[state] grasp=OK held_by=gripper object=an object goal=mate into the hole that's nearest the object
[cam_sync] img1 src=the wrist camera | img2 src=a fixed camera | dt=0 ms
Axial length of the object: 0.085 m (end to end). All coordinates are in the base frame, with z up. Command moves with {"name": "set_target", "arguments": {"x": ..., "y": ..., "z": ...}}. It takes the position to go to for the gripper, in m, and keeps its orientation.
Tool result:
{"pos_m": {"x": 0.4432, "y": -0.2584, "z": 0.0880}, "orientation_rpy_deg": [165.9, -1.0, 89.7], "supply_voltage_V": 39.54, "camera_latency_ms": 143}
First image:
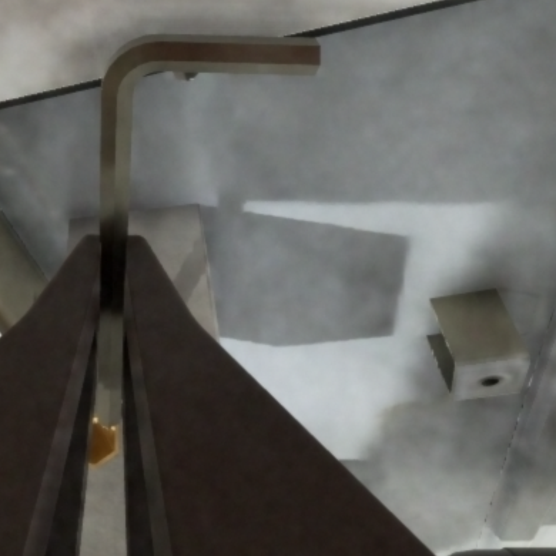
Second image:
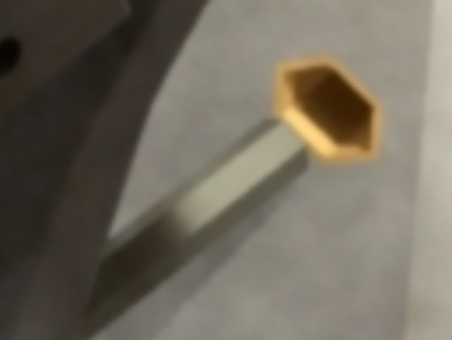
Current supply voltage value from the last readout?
39.54 V

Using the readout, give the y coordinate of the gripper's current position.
-0.2584 m
